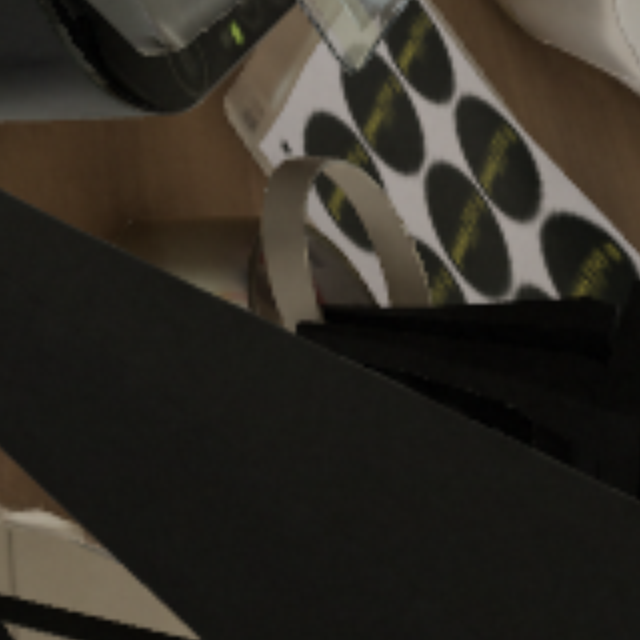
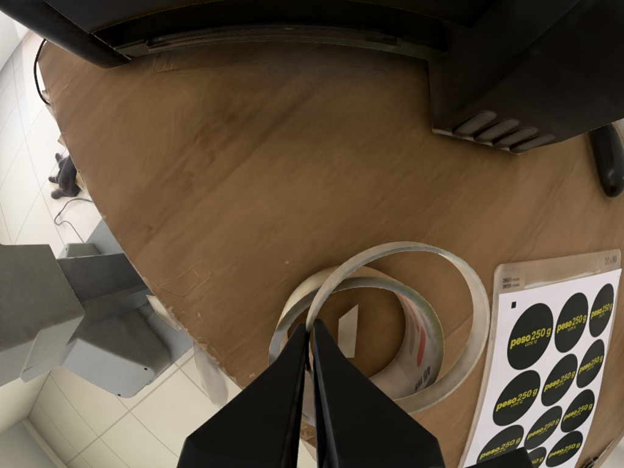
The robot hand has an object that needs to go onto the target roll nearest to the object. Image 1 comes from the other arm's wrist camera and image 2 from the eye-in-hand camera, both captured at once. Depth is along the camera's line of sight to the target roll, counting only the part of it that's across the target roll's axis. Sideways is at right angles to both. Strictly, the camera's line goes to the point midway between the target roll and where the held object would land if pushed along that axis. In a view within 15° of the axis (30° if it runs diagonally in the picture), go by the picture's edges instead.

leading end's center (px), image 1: [329, 277]
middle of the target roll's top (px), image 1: [331, 347]
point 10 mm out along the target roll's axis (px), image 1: [363, 350]
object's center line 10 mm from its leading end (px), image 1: [362, 281]
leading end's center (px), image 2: [398, 333]
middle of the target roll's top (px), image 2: [360, 365]
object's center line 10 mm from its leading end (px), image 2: [404, 343]
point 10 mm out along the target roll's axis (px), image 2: [364, 375]
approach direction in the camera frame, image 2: [0.00, 0.01, 1.00]
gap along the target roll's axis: 5 mm
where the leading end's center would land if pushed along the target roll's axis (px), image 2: [394, 330]
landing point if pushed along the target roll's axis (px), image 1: [313, 276]

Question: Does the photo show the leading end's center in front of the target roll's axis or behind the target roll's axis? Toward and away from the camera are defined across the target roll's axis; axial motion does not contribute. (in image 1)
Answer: behind

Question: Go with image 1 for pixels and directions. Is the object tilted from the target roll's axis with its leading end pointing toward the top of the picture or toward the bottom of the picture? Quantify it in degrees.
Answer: up, 5 deg

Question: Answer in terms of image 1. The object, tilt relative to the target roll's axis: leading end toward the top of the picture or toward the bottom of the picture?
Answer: up

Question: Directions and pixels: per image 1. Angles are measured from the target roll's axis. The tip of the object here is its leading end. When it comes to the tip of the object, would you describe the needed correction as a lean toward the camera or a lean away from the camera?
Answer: Away

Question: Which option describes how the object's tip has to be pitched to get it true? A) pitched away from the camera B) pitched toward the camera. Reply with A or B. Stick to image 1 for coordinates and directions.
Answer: A
